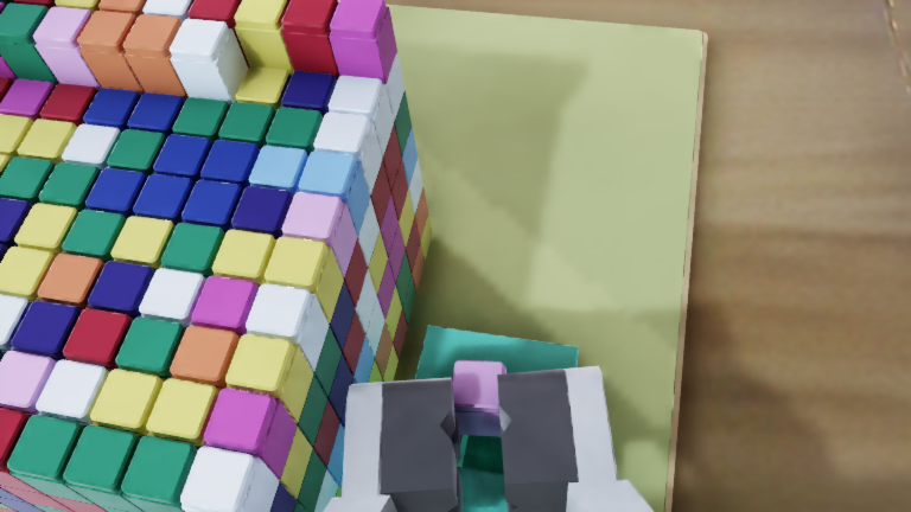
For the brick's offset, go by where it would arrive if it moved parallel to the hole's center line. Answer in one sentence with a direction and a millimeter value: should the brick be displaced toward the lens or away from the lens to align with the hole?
It should be displaced 3.0 mm toward the lens.
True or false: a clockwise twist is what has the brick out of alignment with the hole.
False
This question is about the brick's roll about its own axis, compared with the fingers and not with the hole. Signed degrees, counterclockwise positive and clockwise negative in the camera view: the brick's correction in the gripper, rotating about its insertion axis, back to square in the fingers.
7.0°
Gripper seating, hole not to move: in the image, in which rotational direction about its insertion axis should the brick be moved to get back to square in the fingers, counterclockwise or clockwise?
Counterclockwise
